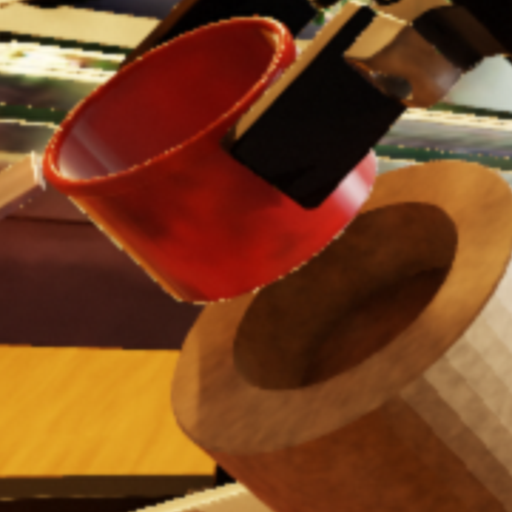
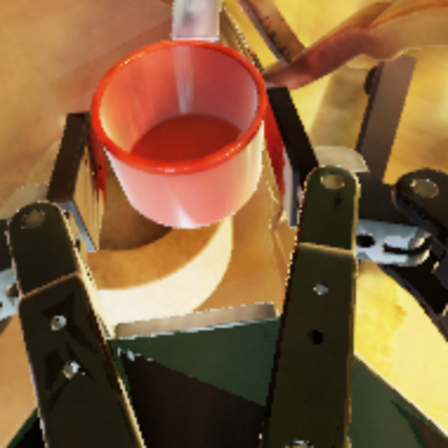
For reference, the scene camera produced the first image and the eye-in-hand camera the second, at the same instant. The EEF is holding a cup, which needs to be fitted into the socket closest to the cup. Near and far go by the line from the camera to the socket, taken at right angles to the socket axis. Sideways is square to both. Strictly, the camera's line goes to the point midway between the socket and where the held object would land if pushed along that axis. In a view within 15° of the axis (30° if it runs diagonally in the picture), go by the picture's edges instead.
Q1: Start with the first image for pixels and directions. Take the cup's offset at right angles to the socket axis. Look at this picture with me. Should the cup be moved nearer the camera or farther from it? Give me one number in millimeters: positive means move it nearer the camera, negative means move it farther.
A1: +25.3 mm
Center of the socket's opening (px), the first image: (346, 289)
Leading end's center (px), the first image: (272, 216)
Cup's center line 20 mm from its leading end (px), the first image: (215, 150)
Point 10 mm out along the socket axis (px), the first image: (318, 258)
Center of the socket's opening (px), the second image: (126, 188)
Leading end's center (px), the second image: (191, 166)
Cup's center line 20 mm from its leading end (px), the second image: (184, 130)
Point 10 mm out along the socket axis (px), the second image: (120, 173)
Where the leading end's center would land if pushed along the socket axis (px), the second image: (193, 183)
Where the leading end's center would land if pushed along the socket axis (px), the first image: (301, 248)
